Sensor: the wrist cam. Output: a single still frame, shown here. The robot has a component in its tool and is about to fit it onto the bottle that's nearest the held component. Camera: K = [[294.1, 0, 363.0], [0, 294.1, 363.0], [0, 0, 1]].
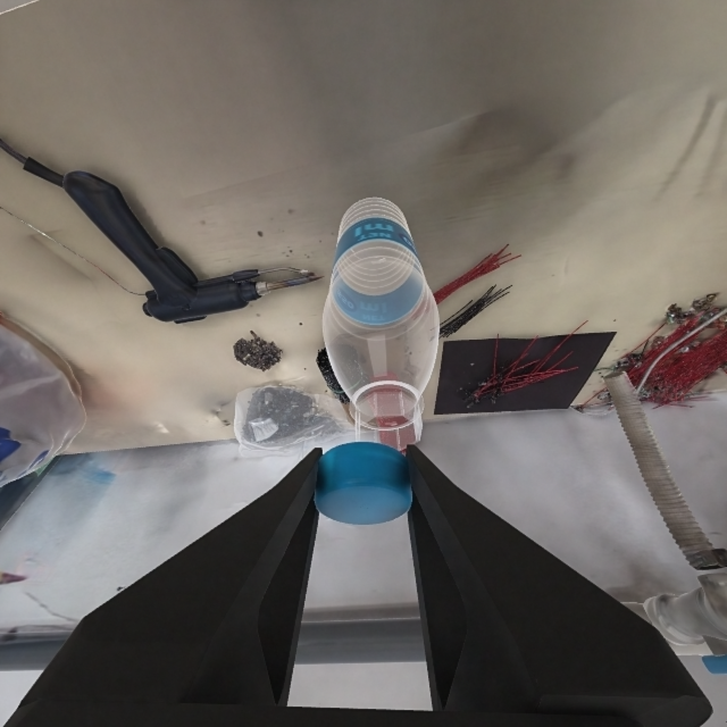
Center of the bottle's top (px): [388, 434]
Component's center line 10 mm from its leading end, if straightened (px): [363, 494]

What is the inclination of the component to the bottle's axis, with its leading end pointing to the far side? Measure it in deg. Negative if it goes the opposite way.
2
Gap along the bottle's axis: 12.1 mm
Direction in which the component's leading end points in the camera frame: [0.00, -0.66, 0.75]
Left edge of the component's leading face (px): [318, 468]
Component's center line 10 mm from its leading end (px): [363, 494]

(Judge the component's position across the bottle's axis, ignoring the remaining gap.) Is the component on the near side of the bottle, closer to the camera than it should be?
No

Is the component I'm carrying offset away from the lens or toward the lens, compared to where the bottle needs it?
It's offset away from the lens.
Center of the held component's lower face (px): [363, 466]
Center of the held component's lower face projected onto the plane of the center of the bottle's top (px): [363, 438]
